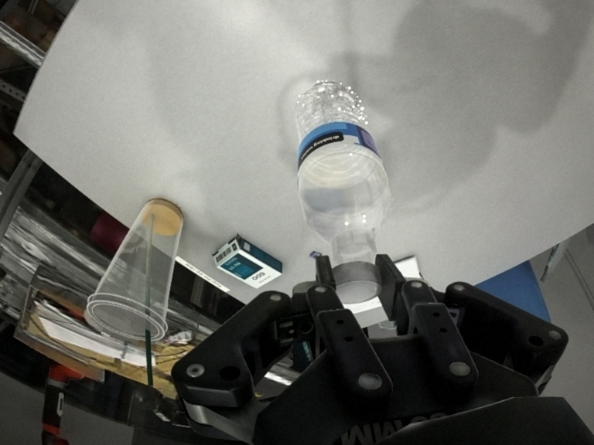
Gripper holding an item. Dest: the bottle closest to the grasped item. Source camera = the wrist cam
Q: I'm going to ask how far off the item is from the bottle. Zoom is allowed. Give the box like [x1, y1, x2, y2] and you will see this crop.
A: [300, 230, 400, 330]
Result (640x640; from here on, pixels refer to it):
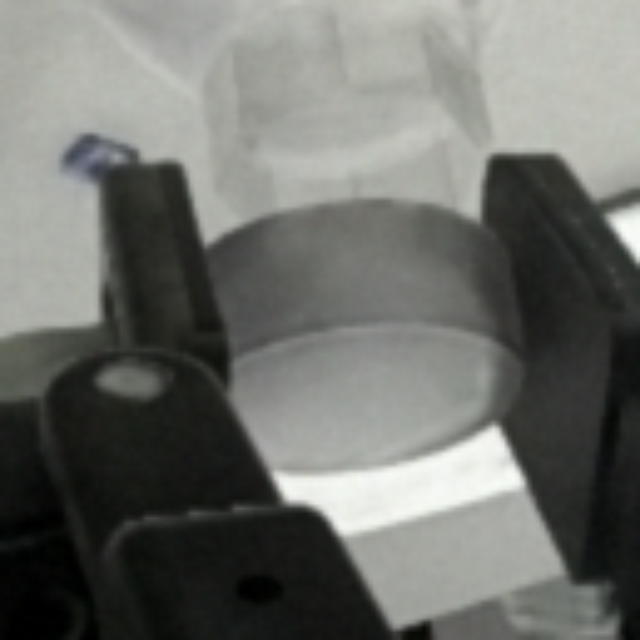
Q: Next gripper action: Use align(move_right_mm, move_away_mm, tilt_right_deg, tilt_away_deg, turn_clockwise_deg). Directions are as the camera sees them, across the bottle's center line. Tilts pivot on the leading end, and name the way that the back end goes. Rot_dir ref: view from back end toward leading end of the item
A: align(2.7, -6.3, 1, -6, 0)
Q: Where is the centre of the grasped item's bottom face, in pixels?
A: (338, 282)
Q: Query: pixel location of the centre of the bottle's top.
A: (354, 169)
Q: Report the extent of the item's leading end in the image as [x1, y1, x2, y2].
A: [167, 192, 509, 360]
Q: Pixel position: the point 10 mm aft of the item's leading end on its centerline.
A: (351, 387)
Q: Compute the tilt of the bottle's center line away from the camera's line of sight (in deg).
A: 53°
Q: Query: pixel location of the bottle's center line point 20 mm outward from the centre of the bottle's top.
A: (384, 367)
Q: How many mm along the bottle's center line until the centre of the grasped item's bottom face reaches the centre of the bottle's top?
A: 7.0 mm
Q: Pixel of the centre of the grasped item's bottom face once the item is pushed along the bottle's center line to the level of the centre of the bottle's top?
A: (329, 217)
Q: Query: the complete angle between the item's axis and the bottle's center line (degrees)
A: 6°
